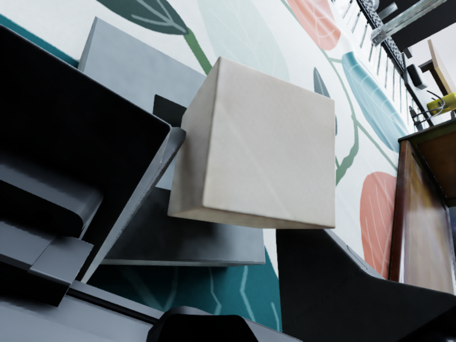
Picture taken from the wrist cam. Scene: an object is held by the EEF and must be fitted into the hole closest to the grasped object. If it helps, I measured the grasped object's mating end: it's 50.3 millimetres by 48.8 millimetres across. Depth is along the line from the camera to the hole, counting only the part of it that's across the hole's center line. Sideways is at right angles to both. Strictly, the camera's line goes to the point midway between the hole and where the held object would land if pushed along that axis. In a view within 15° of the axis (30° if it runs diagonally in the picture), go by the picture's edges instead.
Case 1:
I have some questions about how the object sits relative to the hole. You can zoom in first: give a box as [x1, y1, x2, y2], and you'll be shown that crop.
[150, 30, 430, 310]
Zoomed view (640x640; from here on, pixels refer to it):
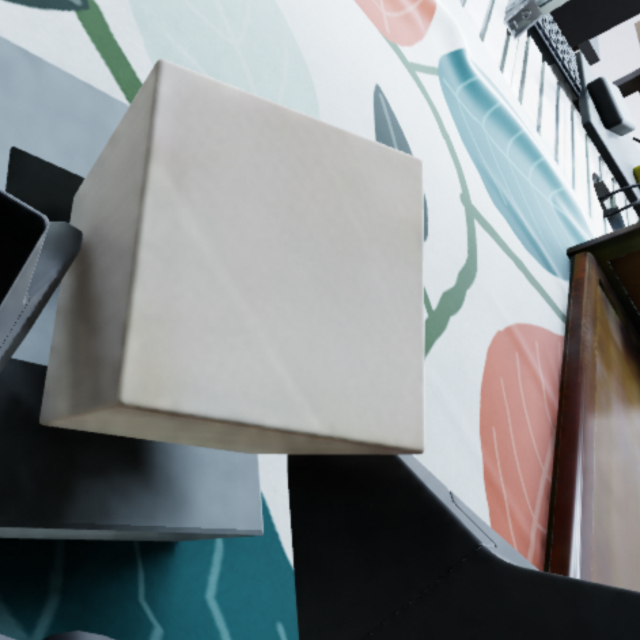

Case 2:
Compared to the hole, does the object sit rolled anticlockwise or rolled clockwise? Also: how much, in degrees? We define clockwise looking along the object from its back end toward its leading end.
Clockwise, 1.2°

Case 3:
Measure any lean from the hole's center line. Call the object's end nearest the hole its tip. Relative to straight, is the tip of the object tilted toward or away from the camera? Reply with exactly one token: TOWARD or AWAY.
AWAY

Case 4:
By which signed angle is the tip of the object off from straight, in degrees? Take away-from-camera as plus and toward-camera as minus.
+18.7°

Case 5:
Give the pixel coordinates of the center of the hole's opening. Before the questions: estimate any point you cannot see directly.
(99, 274)

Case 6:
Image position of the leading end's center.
(165, 327)

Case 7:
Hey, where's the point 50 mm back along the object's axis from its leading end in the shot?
(293, 264)

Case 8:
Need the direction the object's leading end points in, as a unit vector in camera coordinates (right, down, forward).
[-0.39, 0.19, 0.90]

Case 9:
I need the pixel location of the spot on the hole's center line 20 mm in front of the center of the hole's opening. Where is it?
(149, 240)

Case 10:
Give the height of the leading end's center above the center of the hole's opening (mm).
12.6 mm
